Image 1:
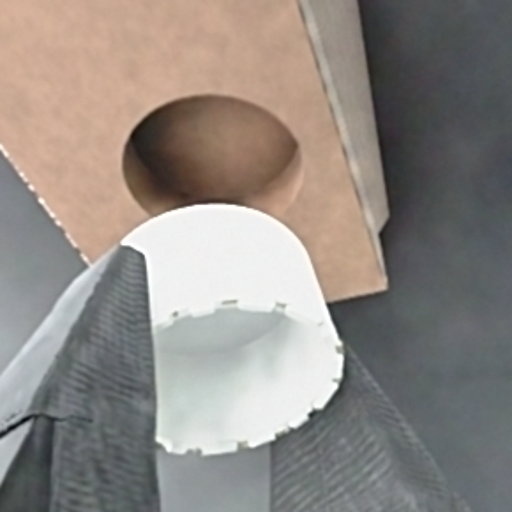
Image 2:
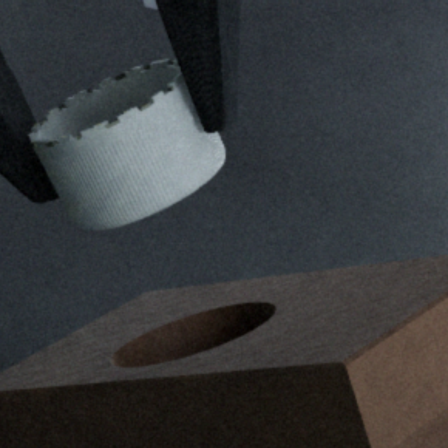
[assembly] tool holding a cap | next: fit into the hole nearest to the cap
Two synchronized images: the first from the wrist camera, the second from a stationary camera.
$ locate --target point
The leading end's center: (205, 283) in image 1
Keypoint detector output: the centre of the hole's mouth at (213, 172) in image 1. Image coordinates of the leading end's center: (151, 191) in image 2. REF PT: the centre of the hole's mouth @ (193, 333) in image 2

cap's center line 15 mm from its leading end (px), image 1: (220, 366)
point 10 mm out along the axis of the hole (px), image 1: (210, 211)
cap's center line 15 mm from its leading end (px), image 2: (115, 116)
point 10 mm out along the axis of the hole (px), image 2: (176, 282)
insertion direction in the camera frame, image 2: [0.29, 0.93, 0.21]
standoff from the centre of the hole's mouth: 27.2 mm
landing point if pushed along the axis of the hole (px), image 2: (198, 334)
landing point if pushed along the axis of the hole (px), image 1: (212, 163)
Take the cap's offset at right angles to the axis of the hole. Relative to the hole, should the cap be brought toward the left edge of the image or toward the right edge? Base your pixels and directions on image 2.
It should be brought toward the left edge.
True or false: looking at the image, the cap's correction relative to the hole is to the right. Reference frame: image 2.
False
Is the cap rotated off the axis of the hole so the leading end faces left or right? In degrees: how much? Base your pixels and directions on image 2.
right, 8 degrees
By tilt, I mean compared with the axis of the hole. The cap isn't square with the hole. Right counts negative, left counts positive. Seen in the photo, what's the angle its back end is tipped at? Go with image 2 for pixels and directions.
8°
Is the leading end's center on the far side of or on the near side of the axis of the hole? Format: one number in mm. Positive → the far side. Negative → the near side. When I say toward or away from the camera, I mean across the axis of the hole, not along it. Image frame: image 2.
-1.7
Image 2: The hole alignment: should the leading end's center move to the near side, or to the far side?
far side
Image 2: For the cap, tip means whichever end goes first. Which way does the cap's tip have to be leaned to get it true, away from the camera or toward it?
Toward
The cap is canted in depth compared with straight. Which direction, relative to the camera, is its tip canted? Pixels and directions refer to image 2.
Away from the camera
